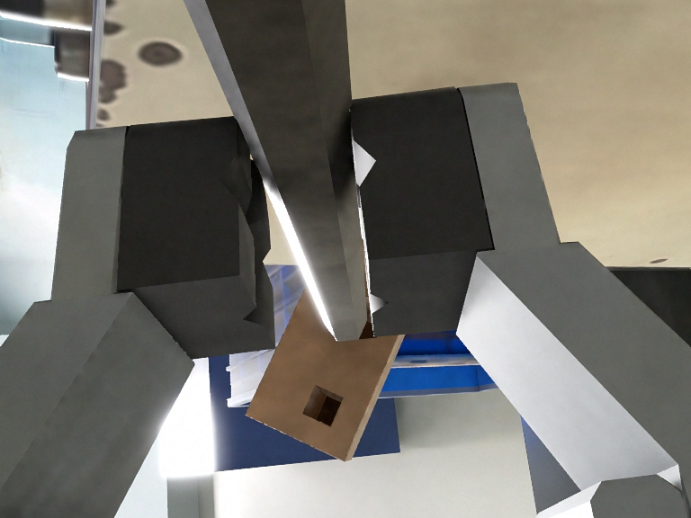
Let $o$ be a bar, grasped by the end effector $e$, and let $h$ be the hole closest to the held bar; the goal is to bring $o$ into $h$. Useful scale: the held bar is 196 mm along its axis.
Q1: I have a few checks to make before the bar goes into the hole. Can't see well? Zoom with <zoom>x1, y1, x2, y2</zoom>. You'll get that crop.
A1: <zoom>270, 250, 410, 390</zoom>
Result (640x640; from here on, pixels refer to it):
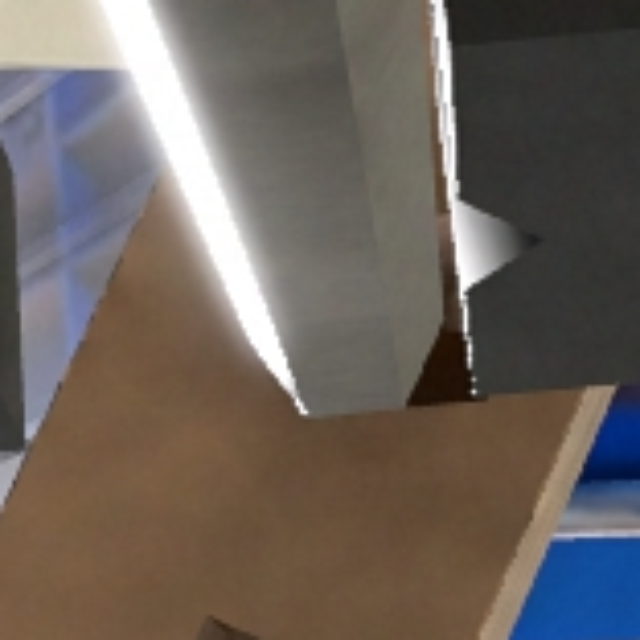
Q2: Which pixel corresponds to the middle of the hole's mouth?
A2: (419, 311)
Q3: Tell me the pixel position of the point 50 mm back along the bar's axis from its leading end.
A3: (291, 104)
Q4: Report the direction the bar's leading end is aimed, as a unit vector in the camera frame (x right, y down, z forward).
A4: [0.04, 0.26, 0.97]
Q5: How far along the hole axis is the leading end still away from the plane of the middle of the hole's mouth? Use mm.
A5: Hard to tell when looking along the axis: about 9 to 28 mm. A side view would help.
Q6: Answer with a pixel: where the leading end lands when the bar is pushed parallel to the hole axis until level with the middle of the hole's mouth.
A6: (360, 373)
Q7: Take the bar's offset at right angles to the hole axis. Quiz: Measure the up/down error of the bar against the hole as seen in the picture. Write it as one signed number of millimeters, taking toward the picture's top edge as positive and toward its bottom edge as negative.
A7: -3.5 mm
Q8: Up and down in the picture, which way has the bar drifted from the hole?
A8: Down
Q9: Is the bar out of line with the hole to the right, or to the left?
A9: left
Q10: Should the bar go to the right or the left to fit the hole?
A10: It should go to the right.
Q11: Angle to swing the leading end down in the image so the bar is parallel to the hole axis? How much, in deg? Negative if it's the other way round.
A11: +1
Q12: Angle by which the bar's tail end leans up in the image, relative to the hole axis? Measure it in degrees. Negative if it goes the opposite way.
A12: -1
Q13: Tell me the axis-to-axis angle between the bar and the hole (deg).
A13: 1°
